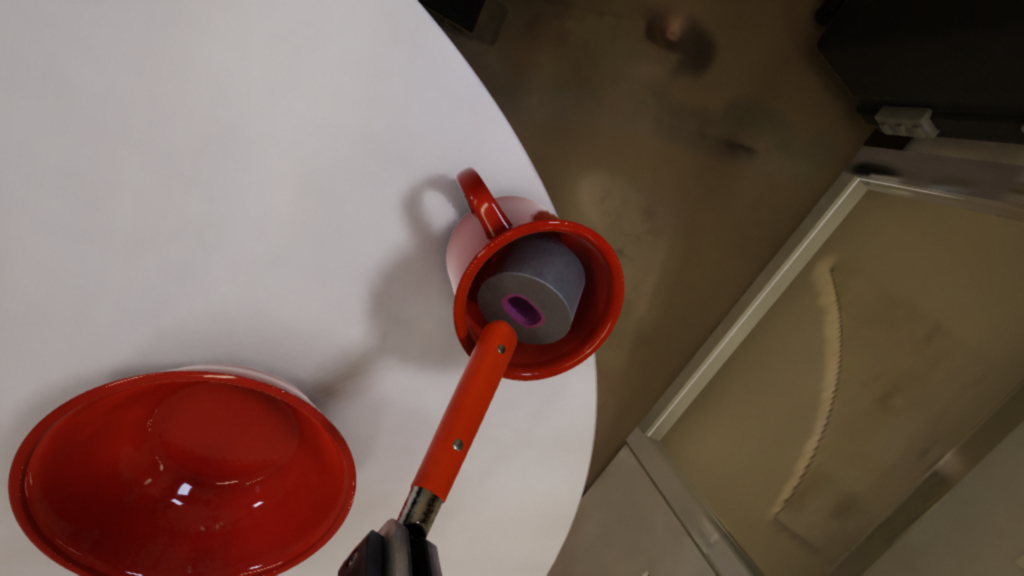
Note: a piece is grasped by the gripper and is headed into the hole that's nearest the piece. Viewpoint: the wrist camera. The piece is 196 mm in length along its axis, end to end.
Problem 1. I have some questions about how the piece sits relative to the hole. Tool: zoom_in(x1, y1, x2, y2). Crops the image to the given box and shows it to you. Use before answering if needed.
zoom_in(390, 240, 600, 450)
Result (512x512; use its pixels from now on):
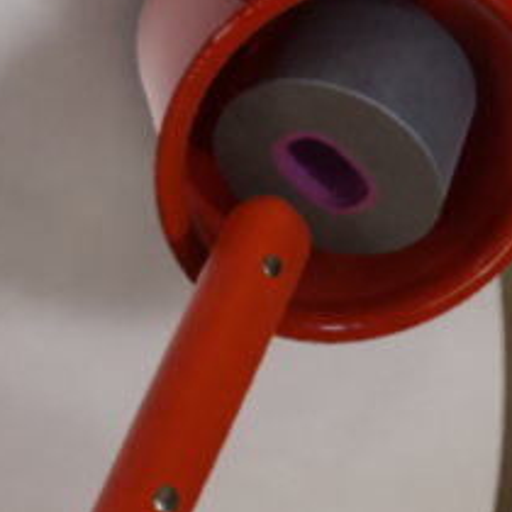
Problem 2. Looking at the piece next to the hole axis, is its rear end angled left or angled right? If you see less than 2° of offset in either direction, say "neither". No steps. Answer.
neither
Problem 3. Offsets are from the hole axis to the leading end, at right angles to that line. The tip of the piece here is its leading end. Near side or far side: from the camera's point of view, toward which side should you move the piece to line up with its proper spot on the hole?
Far side
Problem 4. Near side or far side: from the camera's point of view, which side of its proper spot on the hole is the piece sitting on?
Near side
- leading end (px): (282, 207)
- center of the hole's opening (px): (323, 174)
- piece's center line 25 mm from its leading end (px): (238, 301)
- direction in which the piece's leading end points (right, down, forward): [0.32, -0.67, 0.67]
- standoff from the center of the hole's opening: 15 mm
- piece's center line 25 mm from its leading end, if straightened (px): (238, 300)
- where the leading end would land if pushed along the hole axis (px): (304, 159)
